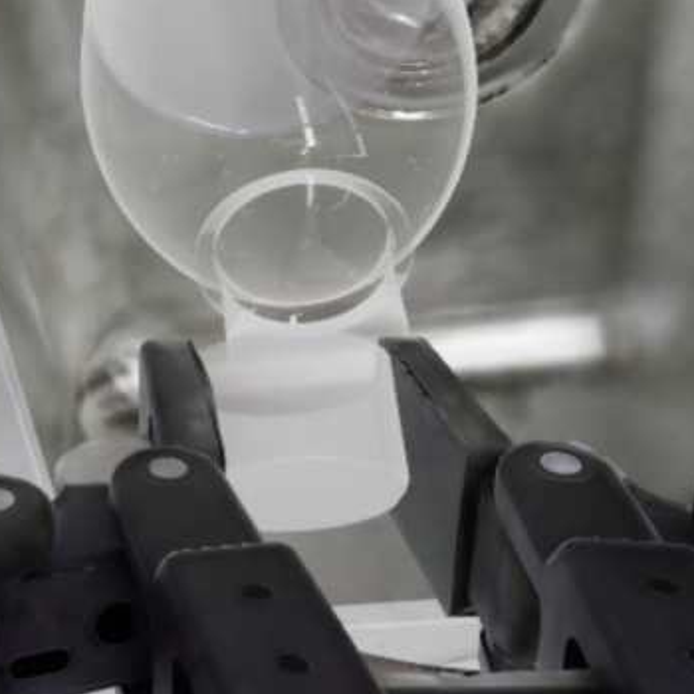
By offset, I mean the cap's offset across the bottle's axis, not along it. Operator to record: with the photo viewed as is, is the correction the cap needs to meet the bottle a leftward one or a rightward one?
Rightward

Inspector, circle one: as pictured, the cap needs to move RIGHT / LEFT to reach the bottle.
Right

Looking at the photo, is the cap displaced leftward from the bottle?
Yes

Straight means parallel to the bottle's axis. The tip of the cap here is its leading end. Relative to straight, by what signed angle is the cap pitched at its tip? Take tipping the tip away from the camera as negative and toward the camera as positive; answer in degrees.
+19.2°

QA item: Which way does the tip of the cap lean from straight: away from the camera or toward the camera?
The tip leans 19.2° toward the camera.

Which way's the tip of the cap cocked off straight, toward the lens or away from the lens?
Toward
